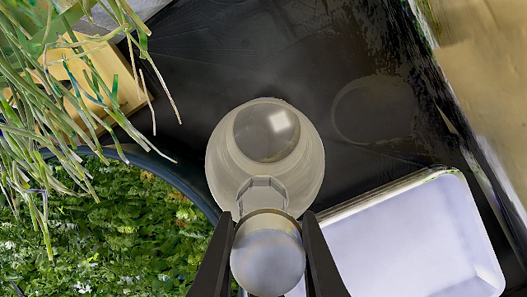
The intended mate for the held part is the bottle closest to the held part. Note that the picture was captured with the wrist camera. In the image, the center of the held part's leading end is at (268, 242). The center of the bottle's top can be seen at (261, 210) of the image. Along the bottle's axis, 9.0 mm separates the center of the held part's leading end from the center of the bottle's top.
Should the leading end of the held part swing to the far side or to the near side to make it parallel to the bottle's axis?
Near side
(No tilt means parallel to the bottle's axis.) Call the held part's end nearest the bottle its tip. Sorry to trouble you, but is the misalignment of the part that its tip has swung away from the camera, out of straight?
Yes
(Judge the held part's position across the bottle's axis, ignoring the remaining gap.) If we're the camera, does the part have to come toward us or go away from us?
toward us
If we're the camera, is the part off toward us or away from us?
away from us
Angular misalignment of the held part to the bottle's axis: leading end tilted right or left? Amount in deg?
0°
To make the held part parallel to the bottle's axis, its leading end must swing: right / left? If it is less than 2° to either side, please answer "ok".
ok
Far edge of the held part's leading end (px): (266, 276)
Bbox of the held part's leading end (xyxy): [231, 207, 304, 276]
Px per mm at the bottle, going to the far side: 2.0
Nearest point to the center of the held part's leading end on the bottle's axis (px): (261, 219)
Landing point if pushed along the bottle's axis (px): (268, 233)
